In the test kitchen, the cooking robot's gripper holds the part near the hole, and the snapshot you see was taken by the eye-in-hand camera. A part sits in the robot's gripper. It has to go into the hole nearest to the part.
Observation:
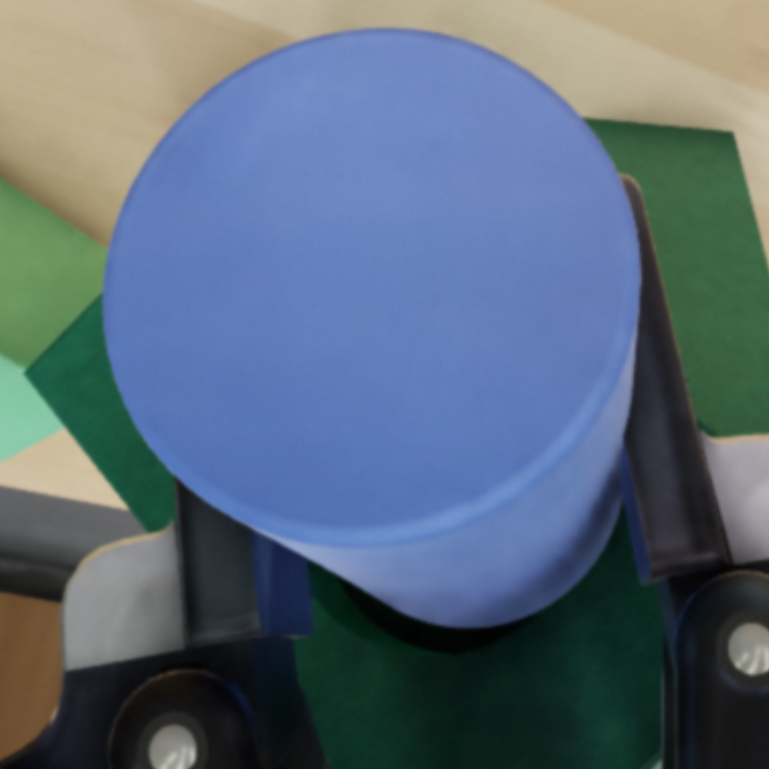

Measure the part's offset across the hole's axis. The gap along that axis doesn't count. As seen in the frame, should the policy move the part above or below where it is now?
Below
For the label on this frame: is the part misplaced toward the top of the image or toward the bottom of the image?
Top
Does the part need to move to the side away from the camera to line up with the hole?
Yes
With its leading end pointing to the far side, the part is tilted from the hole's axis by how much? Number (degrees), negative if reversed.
8
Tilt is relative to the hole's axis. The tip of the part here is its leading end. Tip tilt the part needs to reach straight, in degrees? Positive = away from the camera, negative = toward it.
-8°
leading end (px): (470, 464)
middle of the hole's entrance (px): (431, 479)
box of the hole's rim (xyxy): [281, 318, 592, 655]
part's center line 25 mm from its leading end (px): (449, 415)
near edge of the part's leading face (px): (615, 528)
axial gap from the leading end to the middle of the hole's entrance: 7.8 mm
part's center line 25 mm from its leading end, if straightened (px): (408, 435)
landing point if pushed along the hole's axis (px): (485, 471)
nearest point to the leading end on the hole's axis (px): (413, 472)
